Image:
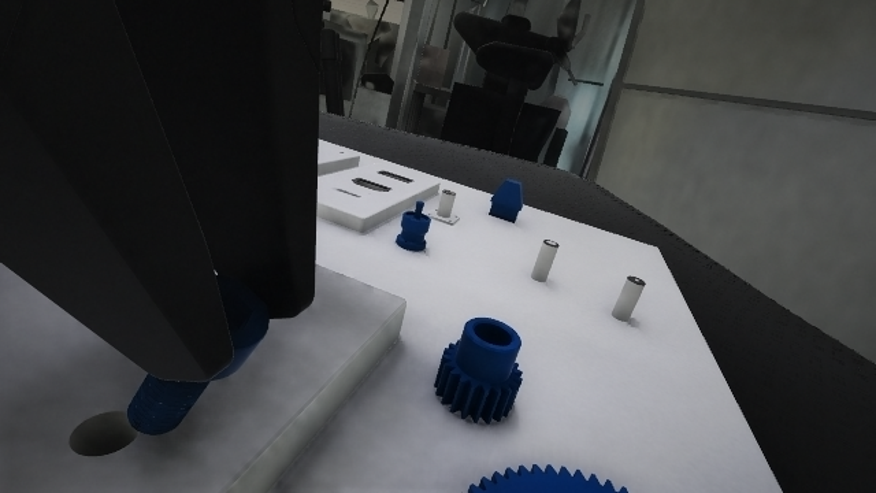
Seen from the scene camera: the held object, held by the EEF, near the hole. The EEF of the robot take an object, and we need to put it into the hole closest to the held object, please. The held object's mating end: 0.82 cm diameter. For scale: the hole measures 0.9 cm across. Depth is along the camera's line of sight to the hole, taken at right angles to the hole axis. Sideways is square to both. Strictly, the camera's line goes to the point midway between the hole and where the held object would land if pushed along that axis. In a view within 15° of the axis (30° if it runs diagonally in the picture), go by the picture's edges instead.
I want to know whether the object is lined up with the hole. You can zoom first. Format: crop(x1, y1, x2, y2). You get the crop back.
crop(40, 233, 300, 493)
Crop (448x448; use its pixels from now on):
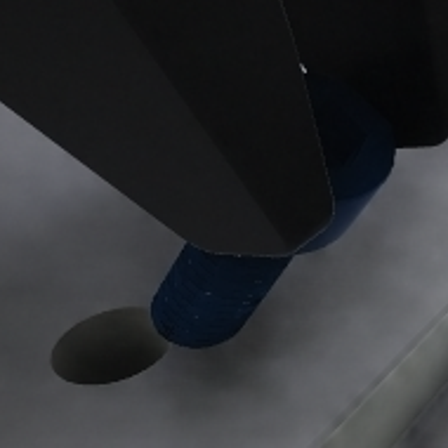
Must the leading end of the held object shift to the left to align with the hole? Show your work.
Leading end at (201, 308), hole at (115, 342)
Gap along the axis ≈ 3.5 mm
Pushed straight in, it lands at (201, 335)
Its miss has a component of 87.8 px to the right
Scale that way ≈ 13.11 px/mm
Offset = 87.8 / 13.11 = 6.7 mm
=> Yes
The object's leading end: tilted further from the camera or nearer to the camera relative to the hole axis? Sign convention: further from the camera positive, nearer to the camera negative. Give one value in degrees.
21
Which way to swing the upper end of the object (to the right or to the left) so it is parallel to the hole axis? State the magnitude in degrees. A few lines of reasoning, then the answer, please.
Leading end at (201, 308)
20 mm back along its center line: (281, 188)
If it were straight, that would be at (202, 129)
The difference has a component of 71.2 px to the right
At about 13.7 px/mm, that's 71.2 / 13.7 = 5.2 mm
Its upper end leans asin(5.2 / 20) = 15° that way, so its leading end points to the left
=> 15 deg left
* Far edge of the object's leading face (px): (204, 268)
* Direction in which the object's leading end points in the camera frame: [-0.61, 0.66, 0.43]
